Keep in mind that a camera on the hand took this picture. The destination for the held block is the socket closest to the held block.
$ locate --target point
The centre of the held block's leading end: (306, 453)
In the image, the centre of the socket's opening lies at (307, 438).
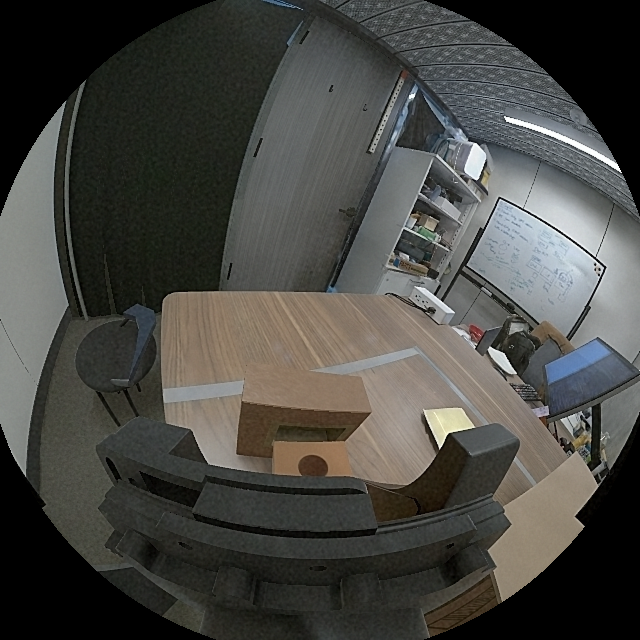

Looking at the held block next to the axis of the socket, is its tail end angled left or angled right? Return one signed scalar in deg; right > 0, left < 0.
0
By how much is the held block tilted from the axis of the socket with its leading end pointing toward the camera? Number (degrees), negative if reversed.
-6
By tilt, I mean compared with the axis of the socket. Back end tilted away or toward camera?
toward
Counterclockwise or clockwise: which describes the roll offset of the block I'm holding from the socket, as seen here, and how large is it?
Counterclockwise, 7°.
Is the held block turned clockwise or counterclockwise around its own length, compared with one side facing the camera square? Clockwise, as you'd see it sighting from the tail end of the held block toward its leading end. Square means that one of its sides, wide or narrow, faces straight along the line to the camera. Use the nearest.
clockwise
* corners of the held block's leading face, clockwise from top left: (273, 440), (344, 440), (333, 462), (272, 462)
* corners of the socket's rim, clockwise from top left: (279, 424), (346, 428), (328, 447), (271, 445)
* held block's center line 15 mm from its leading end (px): (308, 469)
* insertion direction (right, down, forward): [-0.12, -0.59, 0.80]
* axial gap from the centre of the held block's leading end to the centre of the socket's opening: 15.4 mm
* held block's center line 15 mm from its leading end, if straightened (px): (308, 470)
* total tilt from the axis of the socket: 6°
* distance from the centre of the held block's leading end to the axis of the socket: 4.2 mm
